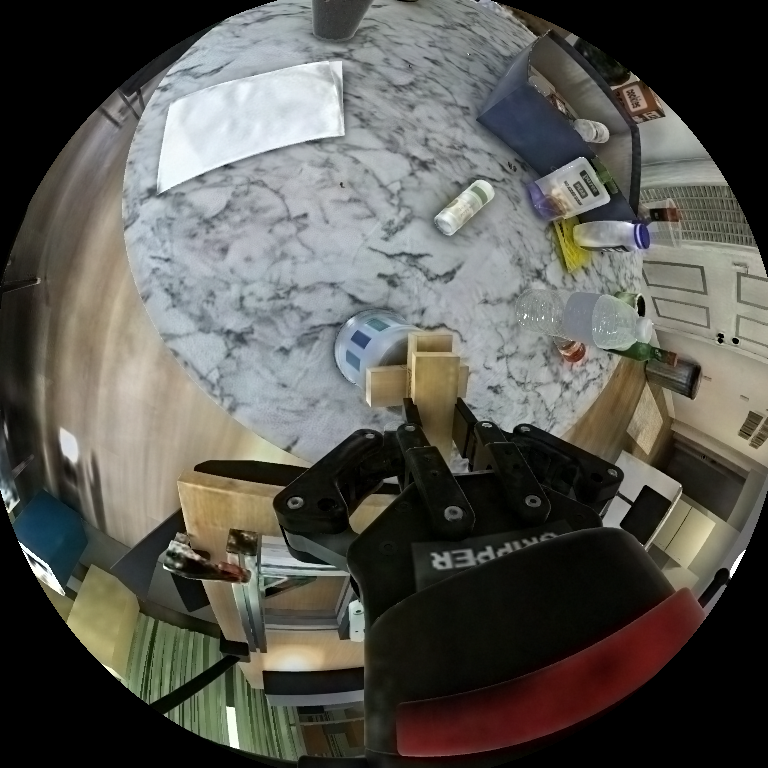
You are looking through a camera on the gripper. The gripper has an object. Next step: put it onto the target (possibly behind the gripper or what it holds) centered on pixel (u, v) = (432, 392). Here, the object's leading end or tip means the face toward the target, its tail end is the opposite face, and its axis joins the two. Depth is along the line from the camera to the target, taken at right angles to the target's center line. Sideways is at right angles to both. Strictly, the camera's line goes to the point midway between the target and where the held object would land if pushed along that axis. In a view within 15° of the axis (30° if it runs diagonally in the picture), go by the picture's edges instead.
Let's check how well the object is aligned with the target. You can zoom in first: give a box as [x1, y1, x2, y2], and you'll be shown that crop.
[320, 290, 550, 520]
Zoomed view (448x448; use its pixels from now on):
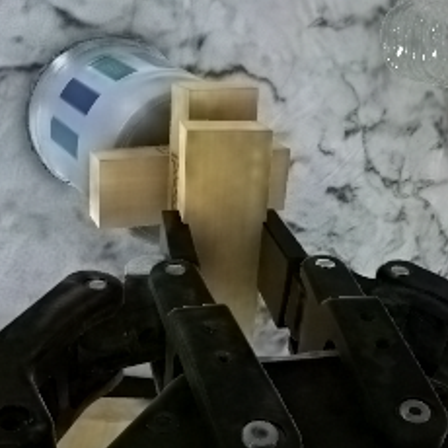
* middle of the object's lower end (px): (214, 234)
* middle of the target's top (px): (218, 200)
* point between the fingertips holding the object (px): (215, 237)
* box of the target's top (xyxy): [177, 86, 260, 304]
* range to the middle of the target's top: 17.8 cm
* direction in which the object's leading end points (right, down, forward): [-0.03, -0.29, 0.96]
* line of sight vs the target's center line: 33°
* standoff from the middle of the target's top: 6.9 mm
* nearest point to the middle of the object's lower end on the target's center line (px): (228, 206)
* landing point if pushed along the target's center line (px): (205, 226)
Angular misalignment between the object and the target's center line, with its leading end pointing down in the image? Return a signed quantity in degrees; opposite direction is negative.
-9
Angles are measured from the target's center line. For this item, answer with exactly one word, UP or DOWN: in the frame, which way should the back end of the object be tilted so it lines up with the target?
UP
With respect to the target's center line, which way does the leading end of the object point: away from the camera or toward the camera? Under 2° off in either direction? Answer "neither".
away
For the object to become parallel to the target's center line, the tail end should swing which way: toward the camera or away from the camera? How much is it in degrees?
away, 12°
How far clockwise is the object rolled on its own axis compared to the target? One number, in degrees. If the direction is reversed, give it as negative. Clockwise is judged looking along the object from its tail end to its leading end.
0
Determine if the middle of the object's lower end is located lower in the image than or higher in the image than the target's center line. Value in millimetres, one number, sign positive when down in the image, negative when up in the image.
9.6
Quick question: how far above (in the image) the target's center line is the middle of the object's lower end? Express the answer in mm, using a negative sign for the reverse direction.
-9.6
